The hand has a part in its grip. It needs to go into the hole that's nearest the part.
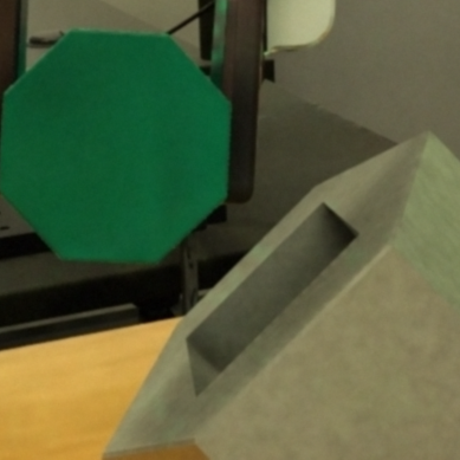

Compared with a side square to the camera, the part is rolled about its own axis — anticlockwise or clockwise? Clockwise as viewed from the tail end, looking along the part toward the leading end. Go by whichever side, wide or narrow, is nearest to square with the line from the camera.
Clockwise
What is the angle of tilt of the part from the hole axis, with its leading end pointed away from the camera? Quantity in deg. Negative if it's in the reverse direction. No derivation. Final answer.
1
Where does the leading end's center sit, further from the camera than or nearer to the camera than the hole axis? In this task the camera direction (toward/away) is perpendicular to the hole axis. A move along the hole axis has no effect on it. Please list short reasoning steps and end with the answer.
Leading end at [184, 213], hole at [265, 290]
Gap along the axis ≈ 22.4 mm
Pushed straight in, it lands at [272, 303]
Its miss has a component of 13.4 px nearer to the camera
Scale that way ≈ 1.28 px/mm
Offset = 13.4 / 1.28 = 10.5 mm
So: Nearer
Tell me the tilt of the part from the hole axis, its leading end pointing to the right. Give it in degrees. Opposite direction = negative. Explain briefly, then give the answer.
Leading end at [184, 213]
30 mm back along its center line: [70, 90]
If it were straight, that would be at [67, 93]
The difference has a component of 4.1 px to the right
At about 5.69 px/mm, that's 4.1 / 5.69 = 0.7 mm
Its tail end leans asin(0.7 / 30) = 1° that way, so its leading end points to the left
So: -1
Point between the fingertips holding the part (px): [112, 197]
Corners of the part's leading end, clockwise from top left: [143, 231], [213, 165], [234, 191], [150, 271]
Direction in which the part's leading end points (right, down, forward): [0.68, 0.74, 0.04]
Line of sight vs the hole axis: 77°
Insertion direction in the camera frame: [0.70, 0.72, 0.03]
